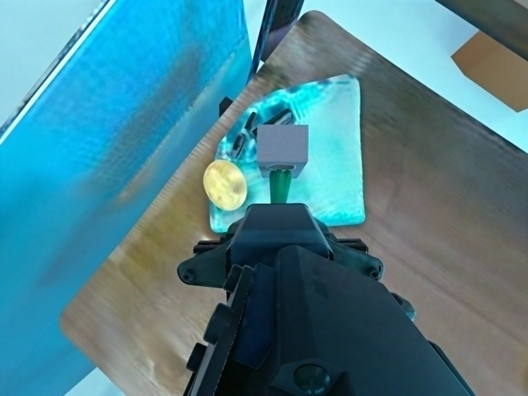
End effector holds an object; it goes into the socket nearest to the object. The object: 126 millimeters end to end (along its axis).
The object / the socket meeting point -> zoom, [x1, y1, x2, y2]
[220, 130, 320, 230]
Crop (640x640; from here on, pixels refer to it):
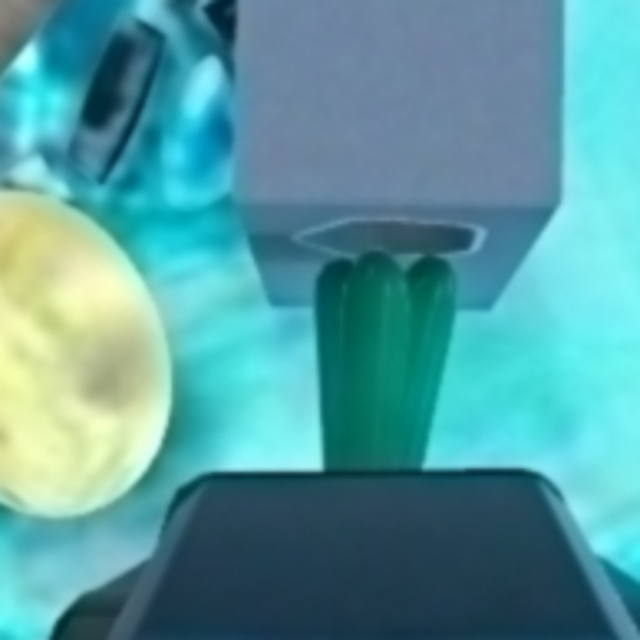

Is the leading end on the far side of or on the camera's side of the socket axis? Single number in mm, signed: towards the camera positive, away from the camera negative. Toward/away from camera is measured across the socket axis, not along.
-3

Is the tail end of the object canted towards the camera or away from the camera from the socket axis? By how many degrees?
0 degrees
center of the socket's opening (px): [392, 239]
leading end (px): [391, 257]
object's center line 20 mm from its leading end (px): [383, 422]
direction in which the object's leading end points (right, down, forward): [0.05, -1.00, 0.07]
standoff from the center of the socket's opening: 2 mm
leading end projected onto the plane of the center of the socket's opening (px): [391, 244]
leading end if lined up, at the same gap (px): [392, 253]
